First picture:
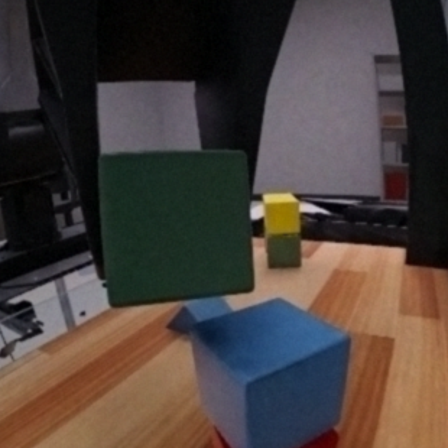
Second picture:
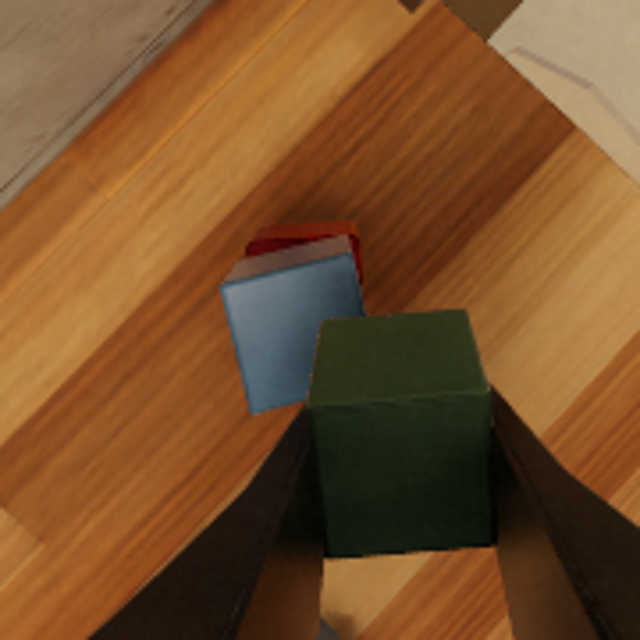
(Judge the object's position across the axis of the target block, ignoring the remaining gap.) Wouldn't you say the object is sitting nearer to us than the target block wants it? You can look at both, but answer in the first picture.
No

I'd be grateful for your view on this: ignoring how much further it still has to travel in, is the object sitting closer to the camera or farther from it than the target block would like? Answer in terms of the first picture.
farther

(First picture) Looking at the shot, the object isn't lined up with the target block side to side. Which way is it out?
Left

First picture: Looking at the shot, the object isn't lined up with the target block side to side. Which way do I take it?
Right

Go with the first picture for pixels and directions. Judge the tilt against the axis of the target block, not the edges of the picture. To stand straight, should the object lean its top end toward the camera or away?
toward
